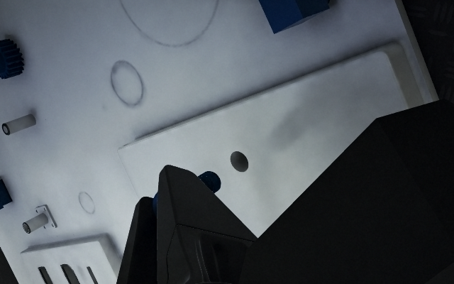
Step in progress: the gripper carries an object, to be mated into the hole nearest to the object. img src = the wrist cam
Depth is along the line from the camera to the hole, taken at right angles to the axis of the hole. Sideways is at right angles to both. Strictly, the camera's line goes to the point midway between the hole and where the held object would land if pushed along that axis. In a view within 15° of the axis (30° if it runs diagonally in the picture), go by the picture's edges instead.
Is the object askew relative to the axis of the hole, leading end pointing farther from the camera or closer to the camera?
farther
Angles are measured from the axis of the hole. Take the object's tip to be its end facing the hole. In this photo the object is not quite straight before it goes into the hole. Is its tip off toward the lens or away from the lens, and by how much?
Away from the lens, 14°
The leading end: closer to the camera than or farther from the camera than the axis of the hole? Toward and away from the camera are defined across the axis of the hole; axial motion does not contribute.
closer
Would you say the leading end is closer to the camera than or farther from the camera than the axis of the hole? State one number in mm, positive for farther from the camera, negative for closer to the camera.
-9.8
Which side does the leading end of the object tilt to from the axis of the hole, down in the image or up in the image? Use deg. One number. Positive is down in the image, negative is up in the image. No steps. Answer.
0
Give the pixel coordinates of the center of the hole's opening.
[239, 161]
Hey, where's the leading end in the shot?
[210, 181]
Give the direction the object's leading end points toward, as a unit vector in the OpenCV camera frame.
[0.44, -0.23, 0.87]
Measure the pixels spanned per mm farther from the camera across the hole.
1.7
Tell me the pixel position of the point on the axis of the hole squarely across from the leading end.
[195, 190]
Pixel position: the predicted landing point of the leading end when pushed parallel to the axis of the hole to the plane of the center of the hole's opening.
[254, 153]
